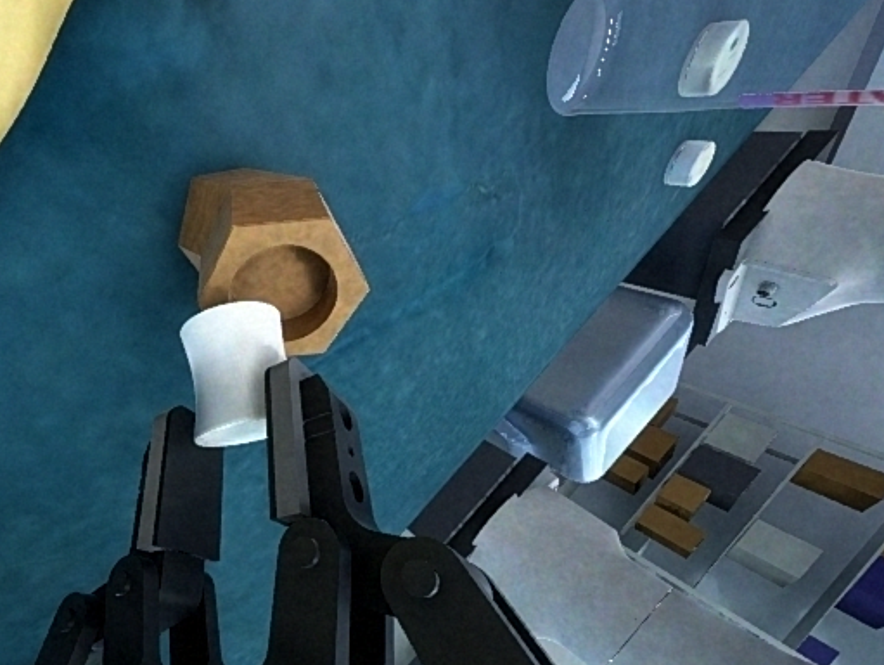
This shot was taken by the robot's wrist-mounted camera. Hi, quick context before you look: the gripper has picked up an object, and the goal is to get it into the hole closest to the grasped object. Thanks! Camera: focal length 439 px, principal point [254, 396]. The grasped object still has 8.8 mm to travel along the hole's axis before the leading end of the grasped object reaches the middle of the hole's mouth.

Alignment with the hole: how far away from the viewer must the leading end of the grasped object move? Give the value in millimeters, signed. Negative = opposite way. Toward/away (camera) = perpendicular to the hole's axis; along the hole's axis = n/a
-2.2
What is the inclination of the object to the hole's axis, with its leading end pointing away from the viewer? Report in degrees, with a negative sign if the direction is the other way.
-33
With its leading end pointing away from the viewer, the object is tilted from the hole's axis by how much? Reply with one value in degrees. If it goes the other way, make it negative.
-33
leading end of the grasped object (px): [230, 326]
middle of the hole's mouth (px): [283, 297]
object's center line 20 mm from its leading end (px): [245, 394]
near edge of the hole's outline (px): [280, 244]
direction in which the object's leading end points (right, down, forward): [-0.21, -0.95, 0.25]
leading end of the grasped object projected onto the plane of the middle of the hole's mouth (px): [230, 310]
